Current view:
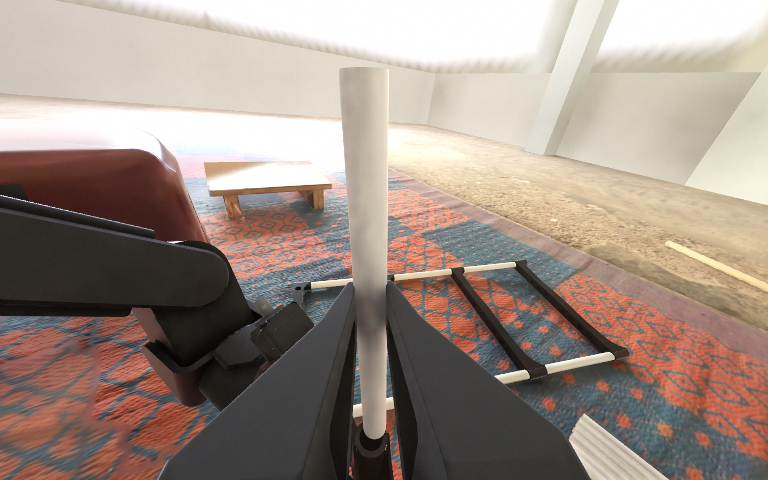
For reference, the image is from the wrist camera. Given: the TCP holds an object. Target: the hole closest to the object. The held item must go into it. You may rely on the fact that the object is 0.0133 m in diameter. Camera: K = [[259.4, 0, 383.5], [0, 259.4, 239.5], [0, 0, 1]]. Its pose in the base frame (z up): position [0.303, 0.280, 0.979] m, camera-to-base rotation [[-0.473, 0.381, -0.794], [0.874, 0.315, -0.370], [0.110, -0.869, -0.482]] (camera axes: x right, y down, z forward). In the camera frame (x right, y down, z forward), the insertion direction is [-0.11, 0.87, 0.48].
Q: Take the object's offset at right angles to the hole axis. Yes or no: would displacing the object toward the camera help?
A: Yes

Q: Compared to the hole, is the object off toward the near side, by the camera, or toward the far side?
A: Toward the far side, 4.6 mm.

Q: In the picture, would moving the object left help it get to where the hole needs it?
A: Yes

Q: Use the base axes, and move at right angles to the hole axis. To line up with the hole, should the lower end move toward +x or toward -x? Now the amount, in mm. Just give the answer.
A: 4.7 mm +x

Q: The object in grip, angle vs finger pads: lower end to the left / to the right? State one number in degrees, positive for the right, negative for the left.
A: 0

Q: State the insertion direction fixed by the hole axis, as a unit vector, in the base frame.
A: [0.00, 0.00, -1.00]

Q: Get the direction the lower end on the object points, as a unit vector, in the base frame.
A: [-0.05, 0.10, -0.99]

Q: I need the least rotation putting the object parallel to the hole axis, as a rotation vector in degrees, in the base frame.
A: [-6, -3, 0]
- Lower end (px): (374, 426)
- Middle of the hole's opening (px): (371, 437)
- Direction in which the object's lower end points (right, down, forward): [0.00, 0.88, 0.48]
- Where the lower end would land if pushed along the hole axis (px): (374, 428)
